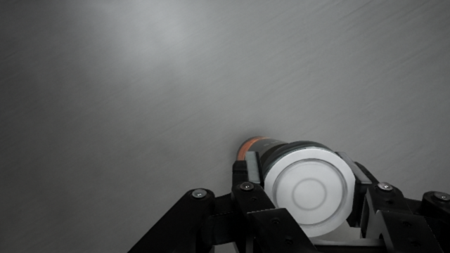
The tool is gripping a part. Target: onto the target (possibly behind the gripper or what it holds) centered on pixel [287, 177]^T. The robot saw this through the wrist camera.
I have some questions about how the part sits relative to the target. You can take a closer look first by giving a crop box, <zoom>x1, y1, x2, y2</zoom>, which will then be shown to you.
<zoom>220, 73, 400, 253</zoom>
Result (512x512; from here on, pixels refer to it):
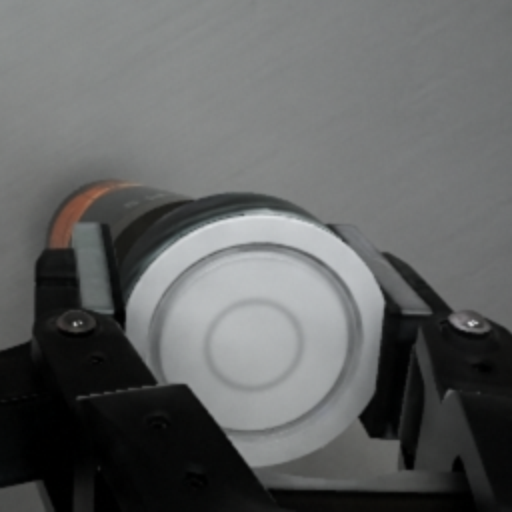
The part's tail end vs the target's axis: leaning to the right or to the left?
Left
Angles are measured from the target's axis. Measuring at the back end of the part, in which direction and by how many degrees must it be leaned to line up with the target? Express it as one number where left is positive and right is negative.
-5°
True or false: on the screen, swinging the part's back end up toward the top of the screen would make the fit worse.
False
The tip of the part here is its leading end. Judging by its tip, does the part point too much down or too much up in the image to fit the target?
up
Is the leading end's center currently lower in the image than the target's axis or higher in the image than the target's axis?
Higher
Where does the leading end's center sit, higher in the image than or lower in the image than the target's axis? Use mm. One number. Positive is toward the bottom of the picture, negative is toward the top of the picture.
-5
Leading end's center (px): (233, 312)
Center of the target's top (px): (192, 298)
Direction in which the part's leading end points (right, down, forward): [0.00, -0.22, 0.98]
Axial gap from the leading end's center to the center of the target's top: 37 mm
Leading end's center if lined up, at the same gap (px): (255, 340)
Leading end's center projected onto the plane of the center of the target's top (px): (174, 275)
